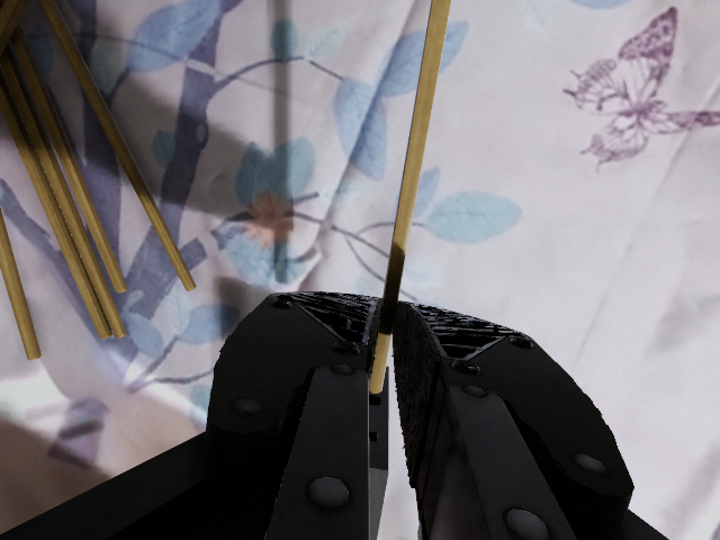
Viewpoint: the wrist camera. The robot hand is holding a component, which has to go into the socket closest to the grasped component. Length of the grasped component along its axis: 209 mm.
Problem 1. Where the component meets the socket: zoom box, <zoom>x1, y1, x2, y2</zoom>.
<zoom>310, 330, 430, 450</zoom>
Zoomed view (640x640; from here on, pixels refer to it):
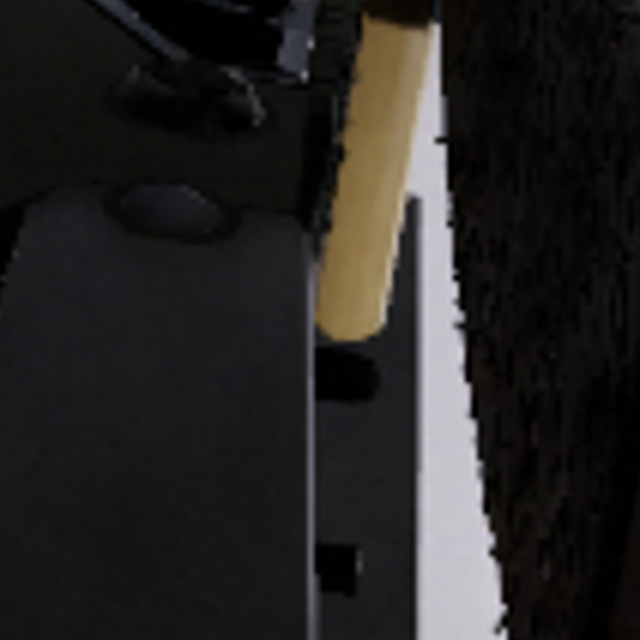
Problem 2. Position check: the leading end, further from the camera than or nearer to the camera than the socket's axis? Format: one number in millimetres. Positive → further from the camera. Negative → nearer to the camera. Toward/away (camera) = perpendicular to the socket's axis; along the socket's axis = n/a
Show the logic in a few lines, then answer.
Leading end at [343, 326], socket at [335, 374]
Gap along the axis ≈ 6.4 mm
Pushed straight in, it lands at [331, 403]
Its miss has a component of 29.3 px nearer to the camera
Scale that way ≈ 8.78 px/mm
Offset = 29.3 / 8.78 = 3.3 mm
Answer: -3.3
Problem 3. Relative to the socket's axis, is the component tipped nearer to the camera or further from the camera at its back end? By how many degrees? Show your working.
If it were straight, the component would be seen about 56° from end-on
It's seen about 61° from end-on
Its back end leans 61 - 56 = 5° further from the camera, so its leading end points nearer to the camera
Answer: further, 5°
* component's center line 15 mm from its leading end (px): [377, 125]
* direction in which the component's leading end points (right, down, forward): [-0.15, 0.97, 0.21]
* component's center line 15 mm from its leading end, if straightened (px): [372, 134]
